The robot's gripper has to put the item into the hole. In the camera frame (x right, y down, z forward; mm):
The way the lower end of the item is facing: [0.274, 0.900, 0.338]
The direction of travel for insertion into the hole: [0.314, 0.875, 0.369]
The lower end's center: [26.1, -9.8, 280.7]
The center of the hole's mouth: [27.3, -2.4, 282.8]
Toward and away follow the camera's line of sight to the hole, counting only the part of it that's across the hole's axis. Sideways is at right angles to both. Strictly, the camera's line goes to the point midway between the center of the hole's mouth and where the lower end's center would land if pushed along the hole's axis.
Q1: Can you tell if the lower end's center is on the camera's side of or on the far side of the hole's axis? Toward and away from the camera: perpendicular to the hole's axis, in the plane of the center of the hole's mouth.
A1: far side
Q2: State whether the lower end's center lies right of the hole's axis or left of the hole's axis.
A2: right
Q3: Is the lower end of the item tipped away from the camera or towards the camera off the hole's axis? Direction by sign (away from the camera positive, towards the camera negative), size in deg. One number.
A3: -2
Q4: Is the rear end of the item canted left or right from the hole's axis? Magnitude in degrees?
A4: right, 2 degrees
